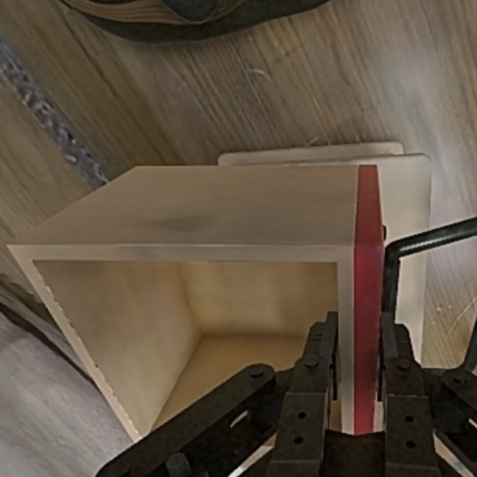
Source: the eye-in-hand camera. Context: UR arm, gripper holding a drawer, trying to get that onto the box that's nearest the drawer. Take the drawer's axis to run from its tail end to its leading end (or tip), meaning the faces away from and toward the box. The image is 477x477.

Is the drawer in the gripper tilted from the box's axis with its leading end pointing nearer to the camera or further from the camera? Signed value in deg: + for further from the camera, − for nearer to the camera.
-9
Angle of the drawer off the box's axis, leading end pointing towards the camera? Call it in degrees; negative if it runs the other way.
9
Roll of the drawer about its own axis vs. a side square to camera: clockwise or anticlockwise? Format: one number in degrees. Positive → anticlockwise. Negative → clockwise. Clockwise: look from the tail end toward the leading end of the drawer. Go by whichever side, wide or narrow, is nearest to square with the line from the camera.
27
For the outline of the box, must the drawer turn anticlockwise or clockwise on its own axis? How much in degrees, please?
Anticlockwise, 3 degrees
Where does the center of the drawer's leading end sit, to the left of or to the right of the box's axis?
Left
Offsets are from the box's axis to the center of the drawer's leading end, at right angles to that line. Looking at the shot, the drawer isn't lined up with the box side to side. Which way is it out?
Left
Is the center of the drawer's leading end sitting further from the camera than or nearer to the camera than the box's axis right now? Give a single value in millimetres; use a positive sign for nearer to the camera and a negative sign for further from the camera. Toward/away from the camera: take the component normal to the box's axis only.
13.5
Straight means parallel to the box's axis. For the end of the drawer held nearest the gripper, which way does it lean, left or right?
left
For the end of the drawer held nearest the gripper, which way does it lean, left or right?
left
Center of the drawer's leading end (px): x=271, y=267
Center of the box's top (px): x=314, y=287
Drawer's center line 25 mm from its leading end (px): x=262, y=290
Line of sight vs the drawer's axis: 32 degrees
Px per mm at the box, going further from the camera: 1.4
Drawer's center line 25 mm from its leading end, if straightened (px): x=265, y=284
